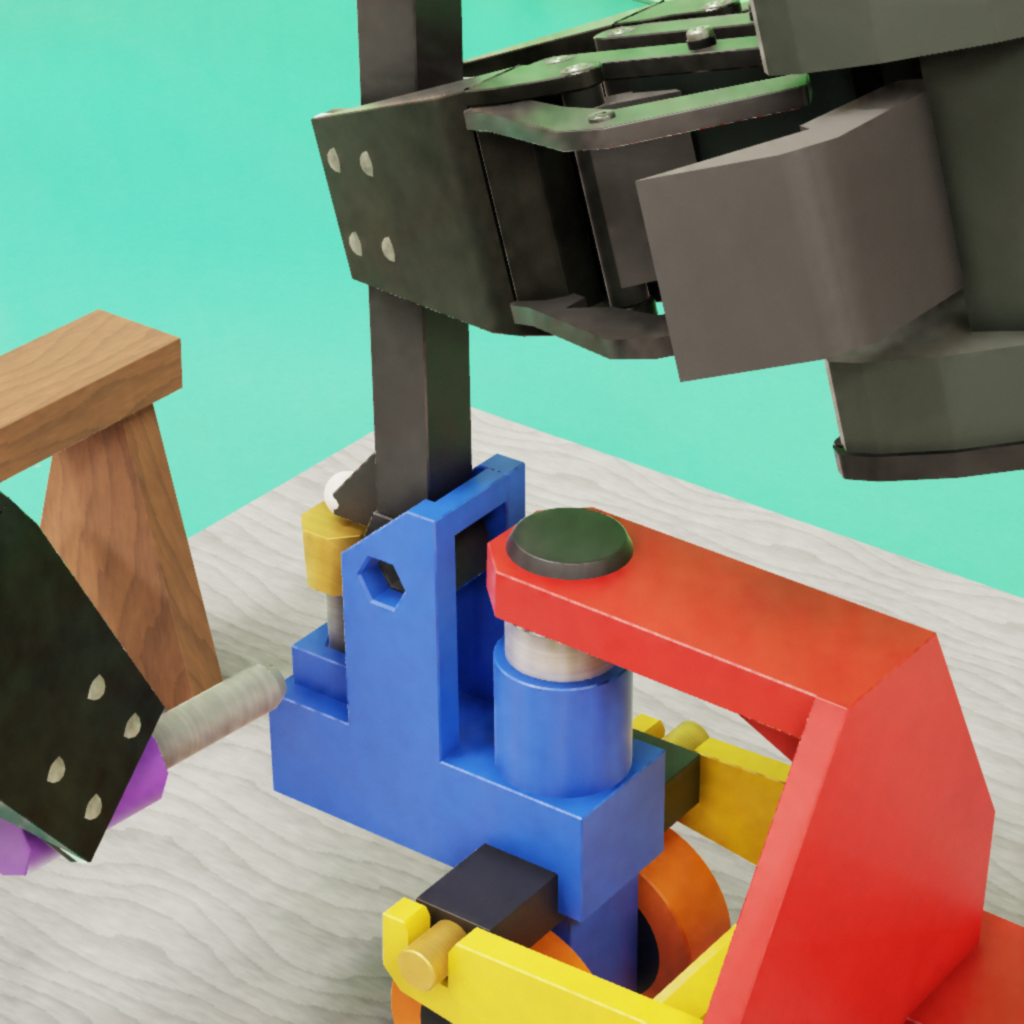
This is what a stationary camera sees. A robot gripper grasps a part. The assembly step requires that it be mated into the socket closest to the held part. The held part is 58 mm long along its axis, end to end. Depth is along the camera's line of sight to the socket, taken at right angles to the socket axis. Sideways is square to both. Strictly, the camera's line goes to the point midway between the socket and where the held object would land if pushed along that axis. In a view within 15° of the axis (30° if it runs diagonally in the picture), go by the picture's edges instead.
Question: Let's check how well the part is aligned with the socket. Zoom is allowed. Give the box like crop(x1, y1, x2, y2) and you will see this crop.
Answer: crop(110, 450, 550, 890)
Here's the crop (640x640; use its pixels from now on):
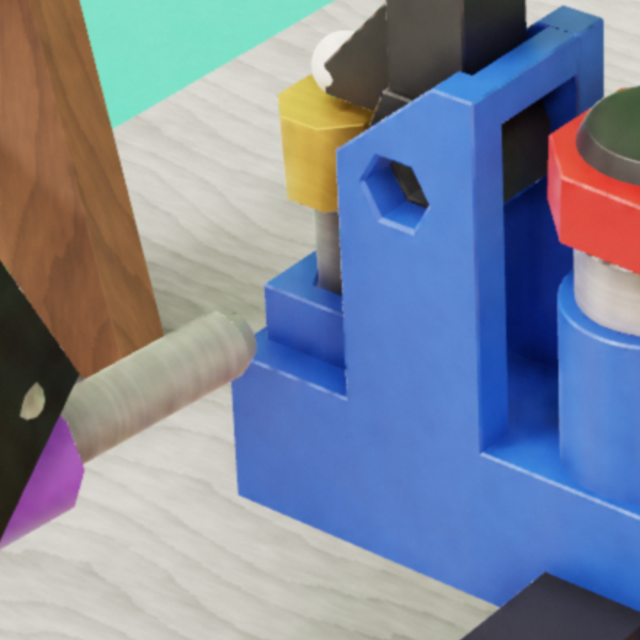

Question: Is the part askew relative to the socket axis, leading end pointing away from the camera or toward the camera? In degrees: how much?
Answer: toward, 2°

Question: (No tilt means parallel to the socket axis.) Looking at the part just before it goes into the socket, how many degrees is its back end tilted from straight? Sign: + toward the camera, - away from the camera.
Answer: -2°

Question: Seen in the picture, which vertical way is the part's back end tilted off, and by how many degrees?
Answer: Up, 4°

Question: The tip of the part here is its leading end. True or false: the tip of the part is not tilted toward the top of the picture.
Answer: True

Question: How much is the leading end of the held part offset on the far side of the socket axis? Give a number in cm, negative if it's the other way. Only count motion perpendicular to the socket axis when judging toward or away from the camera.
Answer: -0.10

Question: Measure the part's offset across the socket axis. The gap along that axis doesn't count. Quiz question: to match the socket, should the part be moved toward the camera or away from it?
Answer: Away from it

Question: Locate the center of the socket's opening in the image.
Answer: (395, 194)

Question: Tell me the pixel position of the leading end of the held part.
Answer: (238, 336)

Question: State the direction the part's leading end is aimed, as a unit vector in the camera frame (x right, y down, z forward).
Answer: [0.65, -0.35, 0.67]

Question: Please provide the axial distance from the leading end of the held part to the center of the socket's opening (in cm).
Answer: 3.22 cm

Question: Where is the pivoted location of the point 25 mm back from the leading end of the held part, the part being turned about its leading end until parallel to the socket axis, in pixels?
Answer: (87, 439)

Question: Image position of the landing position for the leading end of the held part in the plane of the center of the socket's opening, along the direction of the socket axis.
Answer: (416, 215)

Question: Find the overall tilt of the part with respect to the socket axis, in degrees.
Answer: 5°
